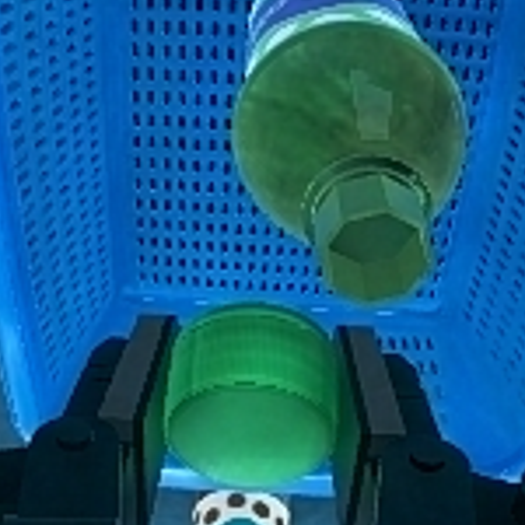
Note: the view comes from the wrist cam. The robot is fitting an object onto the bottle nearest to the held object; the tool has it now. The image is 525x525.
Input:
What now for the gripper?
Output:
Tilt the object's rear end 3° nearer to the camera, pivoting on its leading end. Move the object 25 mm to the right and 5 mm nearer to the camera. Then slide it straight on.
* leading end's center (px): (254, 363)
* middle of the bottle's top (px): (376, 259)
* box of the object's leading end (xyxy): [171, 301, 337, 417]
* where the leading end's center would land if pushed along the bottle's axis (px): (258, 287)
